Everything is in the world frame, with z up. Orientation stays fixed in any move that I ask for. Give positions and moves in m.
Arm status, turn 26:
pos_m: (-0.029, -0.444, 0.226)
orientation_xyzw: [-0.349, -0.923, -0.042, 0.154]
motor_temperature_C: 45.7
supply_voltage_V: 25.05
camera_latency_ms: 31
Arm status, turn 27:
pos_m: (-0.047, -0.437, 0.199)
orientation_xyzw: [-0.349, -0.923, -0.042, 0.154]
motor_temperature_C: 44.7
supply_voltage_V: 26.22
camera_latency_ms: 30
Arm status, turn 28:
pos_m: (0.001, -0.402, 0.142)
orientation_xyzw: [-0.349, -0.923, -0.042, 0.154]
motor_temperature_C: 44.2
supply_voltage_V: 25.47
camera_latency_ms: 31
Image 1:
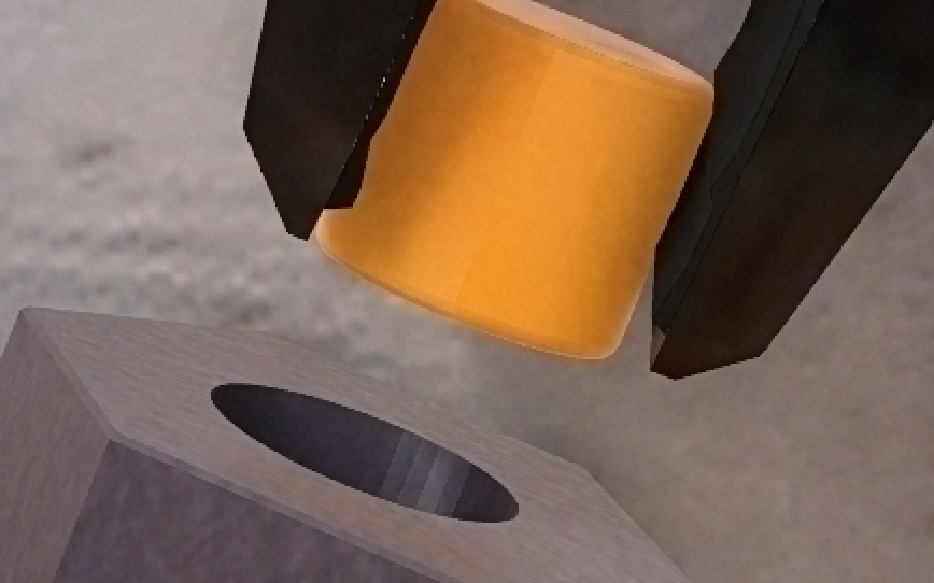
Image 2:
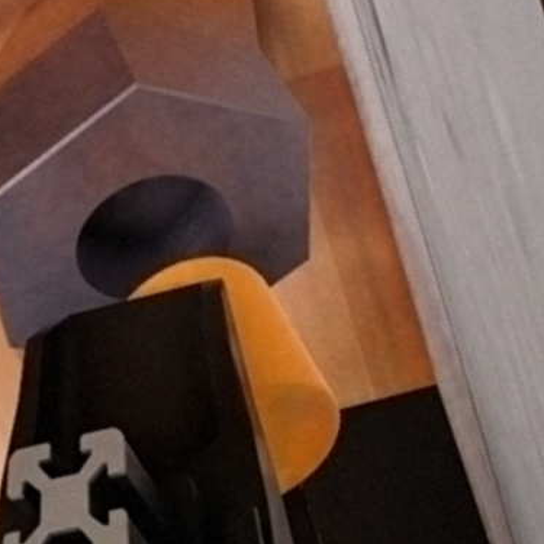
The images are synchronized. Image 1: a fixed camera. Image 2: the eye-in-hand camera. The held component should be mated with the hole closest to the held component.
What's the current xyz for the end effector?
(0.001, -0.402, 0.142)
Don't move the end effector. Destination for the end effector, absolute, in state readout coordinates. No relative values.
(0.001, -0.402, 0.142)
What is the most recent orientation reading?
[-0.349, -0.923, -0.042, 0.154]
